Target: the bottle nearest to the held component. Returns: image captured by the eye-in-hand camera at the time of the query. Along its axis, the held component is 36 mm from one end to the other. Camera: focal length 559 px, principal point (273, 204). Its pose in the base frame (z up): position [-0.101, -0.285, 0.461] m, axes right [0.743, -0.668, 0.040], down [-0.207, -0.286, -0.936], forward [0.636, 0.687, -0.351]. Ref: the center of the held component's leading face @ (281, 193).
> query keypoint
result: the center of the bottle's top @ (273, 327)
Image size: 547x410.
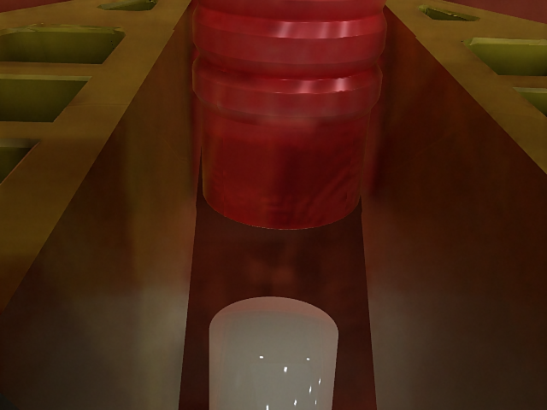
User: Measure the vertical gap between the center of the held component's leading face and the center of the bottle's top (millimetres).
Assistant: 19.8 mm
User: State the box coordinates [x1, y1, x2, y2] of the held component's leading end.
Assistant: [202, 161, 358, 233]
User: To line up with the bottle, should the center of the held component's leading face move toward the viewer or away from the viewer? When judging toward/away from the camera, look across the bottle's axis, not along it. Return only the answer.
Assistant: toward
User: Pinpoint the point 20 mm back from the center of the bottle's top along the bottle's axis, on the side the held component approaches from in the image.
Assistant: (280, 196)
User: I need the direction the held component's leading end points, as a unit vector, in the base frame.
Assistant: [0.09, 0.10, -0.99]
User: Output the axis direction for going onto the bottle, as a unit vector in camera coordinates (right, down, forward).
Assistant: [-0.04, 0.94, 0.35]
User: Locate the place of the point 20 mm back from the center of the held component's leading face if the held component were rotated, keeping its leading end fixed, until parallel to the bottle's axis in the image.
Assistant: (288, 37)
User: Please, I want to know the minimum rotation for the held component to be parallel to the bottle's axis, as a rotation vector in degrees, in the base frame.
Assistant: [-5, 5, 0]
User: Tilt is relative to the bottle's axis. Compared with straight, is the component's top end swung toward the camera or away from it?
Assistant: The top end is swung toward the camera.
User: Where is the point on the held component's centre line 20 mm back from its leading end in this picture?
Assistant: (288, 40)
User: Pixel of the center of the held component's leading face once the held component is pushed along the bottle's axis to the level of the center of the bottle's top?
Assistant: (275, 321)
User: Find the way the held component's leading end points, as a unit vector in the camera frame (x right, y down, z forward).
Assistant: [-0.04, 0.88, 0.47]
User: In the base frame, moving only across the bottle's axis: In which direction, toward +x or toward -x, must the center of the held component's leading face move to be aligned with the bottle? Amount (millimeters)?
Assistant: -x, 1.3 mm
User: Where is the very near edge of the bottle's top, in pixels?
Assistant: (271, 368)
